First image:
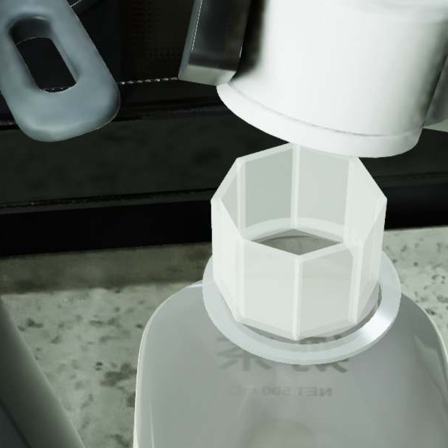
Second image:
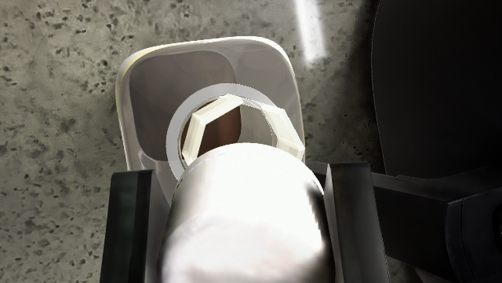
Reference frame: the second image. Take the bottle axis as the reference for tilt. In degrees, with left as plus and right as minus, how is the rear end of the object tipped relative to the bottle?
+13°

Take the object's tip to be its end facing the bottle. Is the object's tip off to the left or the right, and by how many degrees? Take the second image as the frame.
The right, 13°

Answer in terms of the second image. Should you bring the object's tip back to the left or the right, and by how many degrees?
The left, 13°

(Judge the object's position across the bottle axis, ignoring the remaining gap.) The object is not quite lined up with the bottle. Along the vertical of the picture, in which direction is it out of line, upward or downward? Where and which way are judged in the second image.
Downward

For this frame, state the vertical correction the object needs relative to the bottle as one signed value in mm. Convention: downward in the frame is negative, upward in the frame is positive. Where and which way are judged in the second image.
+9 mm

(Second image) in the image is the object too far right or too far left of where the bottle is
too far left

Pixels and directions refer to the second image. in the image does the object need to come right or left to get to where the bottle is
right

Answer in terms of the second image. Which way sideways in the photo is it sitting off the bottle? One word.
left

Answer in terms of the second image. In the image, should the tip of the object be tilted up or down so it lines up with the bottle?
down

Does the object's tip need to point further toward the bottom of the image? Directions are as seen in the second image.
Yes
